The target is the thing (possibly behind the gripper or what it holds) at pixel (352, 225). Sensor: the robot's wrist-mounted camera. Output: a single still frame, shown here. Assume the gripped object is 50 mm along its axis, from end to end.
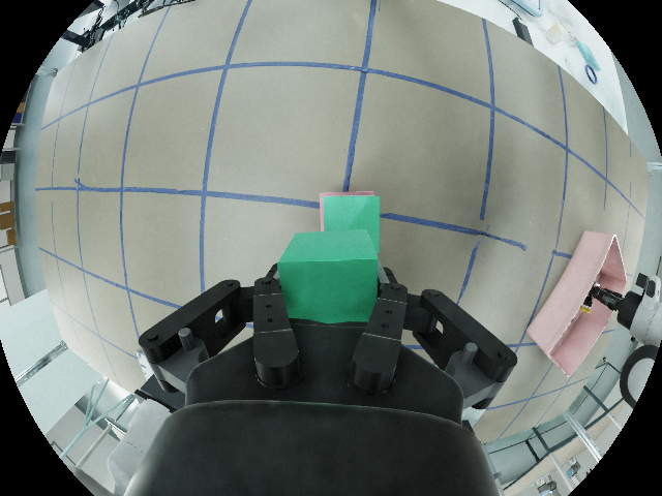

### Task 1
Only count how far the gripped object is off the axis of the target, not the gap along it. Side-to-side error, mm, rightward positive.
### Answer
-15.4 mm
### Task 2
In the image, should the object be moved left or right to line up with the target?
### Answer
Right
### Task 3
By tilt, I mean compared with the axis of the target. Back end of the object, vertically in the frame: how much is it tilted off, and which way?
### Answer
7.2°, down
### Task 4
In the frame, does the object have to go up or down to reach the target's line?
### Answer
It has to go up in the frame.
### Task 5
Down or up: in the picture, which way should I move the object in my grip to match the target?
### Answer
up
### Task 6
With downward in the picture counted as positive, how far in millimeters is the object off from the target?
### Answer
+21.1 mm
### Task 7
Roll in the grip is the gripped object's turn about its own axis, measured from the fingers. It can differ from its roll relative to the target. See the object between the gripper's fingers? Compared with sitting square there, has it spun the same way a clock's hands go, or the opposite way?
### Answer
It has spun the opposite way to a clock's hands, by 5.8°.
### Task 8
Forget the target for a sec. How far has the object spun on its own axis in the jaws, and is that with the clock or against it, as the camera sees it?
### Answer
5.8 degrees against the clock
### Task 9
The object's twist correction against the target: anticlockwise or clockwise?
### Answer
The twist correction is clockwise.
